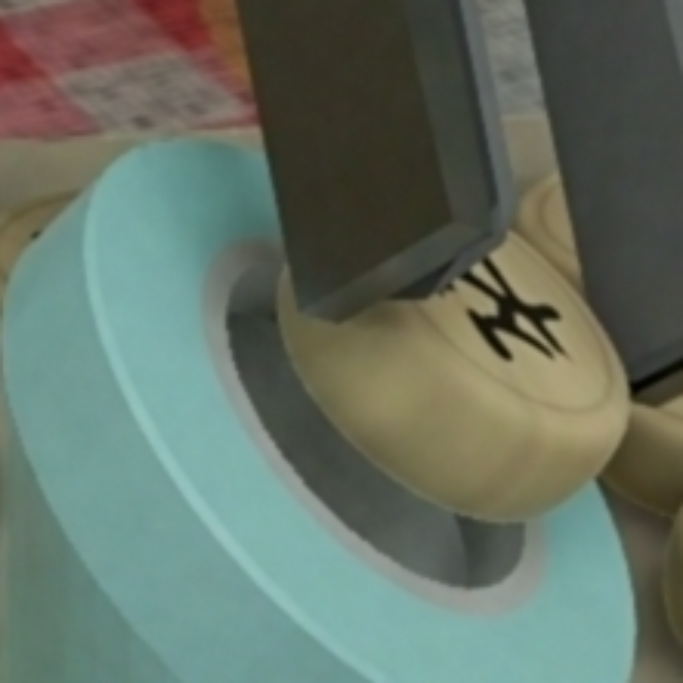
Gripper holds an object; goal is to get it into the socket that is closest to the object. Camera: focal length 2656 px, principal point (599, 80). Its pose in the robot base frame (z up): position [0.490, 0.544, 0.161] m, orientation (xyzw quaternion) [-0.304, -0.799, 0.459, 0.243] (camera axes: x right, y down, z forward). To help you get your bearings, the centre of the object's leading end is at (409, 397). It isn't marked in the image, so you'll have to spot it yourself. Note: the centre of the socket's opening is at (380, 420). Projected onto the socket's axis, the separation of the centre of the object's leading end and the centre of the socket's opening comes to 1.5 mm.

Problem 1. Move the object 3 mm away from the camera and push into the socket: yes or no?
No. That move goes the wrong way. Swing the object's rear end 6° down in the image, pivoting on its leading end. Move the object 3 mm towards the camera. Then guide it straight in.
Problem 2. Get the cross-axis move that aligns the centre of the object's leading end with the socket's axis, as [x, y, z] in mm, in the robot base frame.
[2.9, 1.3, 0.9]
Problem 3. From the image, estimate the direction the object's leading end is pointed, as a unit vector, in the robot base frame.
[0.41, -0.36, -0.84]
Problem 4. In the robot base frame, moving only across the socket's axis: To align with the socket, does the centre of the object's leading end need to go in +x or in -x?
+x
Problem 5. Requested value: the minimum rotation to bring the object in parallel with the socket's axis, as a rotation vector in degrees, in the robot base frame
[-5, -3, -1]
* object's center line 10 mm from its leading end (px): (490, 309)
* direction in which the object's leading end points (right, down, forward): [-0.63, 0.70, 0.32]
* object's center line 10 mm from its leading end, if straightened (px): (499, 318)
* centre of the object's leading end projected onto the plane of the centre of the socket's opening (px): (396, 409)
